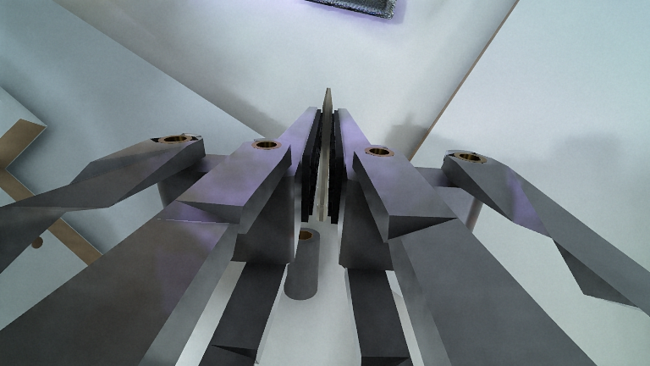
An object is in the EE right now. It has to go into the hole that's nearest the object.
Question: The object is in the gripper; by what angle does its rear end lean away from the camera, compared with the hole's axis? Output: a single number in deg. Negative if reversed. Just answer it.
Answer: -4

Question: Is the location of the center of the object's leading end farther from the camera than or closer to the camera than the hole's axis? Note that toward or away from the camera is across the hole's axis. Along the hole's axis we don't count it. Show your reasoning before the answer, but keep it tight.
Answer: Leading end at (321, 219), hole at (302, 235)
Gap along the axis ≈ 11.9 mm
Pushed straight in, it lands at (320, 237)
Its miss has a component of 1.7 px closer to the camera
Scale that way ≈ 0.76 px/mm
Offset = 1.7 / 0.76 = 2.2 mm
Answer: closer

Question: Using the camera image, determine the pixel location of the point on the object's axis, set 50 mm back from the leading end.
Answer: (326, 134)

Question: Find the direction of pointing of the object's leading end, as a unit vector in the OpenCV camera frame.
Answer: [-0.06, 0.95, 0.32]

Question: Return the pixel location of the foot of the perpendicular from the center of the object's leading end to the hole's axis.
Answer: (303, 217)
